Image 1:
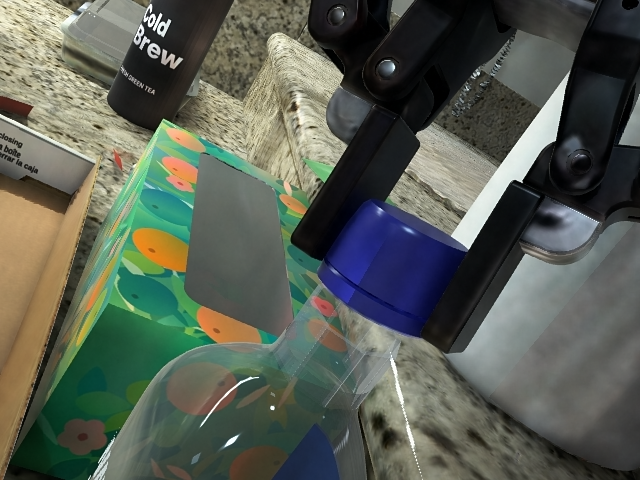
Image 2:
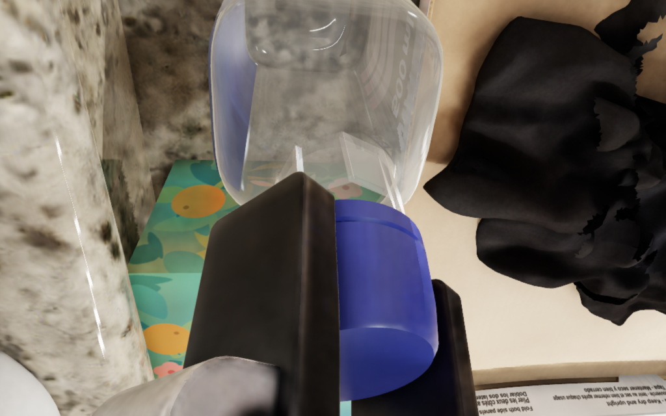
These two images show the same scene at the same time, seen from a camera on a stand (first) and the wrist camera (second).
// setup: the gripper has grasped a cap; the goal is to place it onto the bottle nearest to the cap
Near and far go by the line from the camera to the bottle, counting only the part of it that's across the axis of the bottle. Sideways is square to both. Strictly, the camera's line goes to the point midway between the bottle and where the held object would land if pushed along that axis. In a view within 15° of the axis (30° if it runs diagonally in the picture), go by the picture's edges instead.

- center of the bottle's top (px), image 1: (356, 320)
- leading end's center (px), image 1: (375, 304)
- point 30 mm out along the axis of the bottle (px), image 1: (429, 219)
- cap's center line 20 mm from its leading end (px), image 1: (416, 230)
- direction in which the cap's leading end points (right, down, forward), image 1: [-0.45, 0.87, 0.20]
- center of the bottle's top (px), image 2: (343, 233)
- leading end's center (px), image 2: (334, 255)
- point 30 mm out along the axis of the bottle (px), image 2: (368, 368)
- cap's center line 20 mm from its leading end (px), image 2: (350, 359)
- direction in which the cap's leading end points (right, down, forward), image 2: [-0.12, -0.73, 0.68]
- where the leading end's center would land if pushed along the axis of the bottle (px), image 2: (332, 237)
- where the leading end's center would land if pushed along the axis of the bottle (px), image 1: (363, 321)
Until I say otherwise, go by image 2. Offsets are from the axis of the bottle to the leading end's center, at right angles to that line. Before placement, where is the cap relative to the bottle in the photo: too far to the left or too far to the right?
It's too far to the left.
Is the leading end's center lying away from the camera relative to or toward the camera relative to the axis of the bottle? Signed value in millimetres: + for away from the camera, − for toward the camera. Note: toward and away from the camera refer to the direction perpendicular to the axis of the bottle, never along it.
0.4
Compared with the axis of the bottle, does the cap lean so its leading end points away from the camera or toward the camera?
toward
